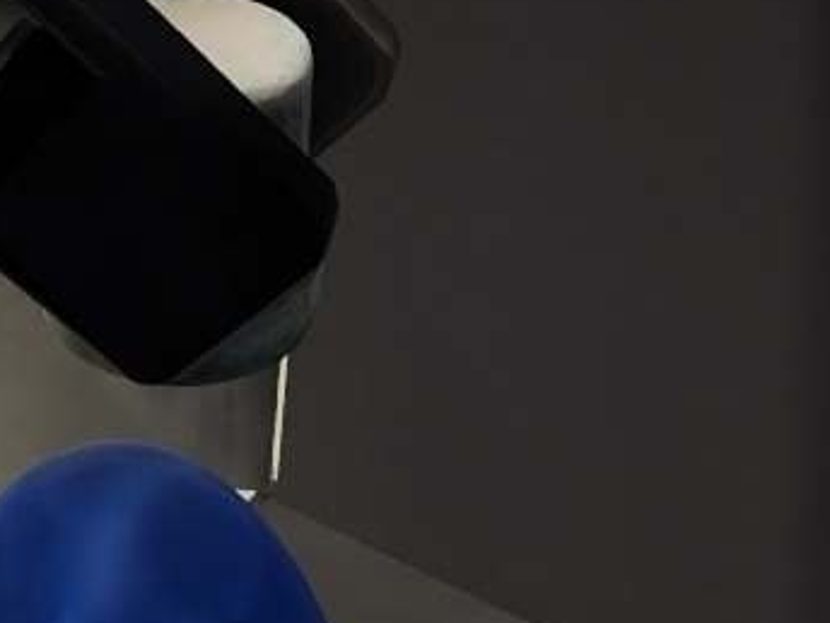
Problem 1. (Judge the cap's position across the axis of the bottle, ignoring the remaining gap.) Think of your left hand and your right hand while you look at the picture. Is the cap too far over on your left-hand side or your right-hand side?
It's too far over on the right-hand side.
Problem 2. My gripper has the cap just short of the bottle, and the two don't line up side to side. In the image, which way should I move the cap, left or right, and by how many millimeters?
Left, 4.7 mm
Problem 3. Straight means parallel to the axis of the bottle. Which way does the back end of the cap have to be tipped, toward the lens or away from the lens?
Away from the lens
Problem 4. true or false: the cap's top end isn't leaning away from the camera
true
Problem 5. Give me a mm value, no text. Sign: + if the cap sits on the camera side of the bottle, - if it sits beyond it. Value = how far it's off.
2.5
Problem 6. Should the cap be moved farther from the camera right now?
Yes
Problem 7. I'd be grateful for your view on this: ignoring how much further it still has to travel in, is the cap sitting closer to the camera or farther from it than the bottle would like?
closer
